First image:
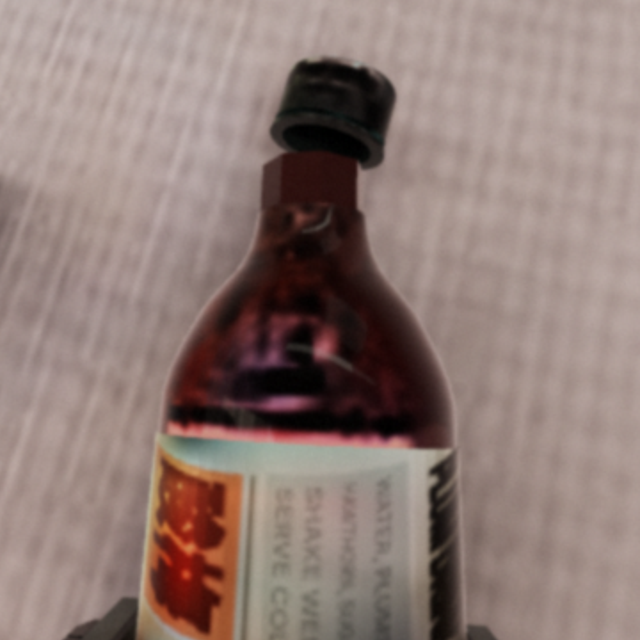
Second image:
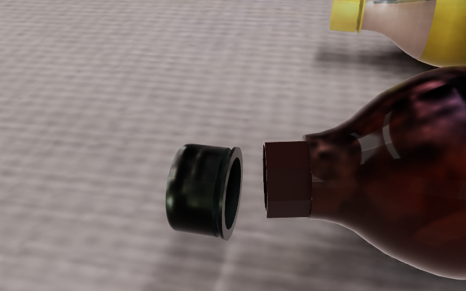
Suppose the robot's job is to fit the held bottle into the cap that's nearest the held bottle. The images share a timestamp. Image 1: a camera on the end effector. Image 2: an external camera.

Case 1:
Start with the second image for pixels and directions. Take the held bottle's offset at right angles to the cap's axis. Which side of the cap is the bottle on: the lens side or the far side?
the lens side
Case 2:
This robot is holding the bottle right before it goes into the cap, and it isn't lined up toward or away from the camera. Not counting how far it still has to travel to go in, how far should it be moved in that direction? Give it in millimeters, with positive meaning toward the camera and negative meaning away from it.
-6.5 mm
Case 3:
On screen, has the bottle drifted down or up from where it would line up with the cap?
Up
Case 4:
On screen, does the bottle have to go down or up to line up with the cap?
Down
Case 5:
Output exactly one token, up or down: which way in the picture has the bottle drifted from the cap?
up
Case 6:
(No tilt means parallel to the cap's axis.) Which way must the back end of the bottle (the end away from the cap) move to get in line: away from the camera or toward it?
Toward it
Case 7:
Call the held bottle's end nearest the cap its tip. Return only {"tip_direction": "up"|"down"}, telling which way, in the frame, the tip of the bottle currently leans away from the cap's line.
{"tip_direction": "down"}
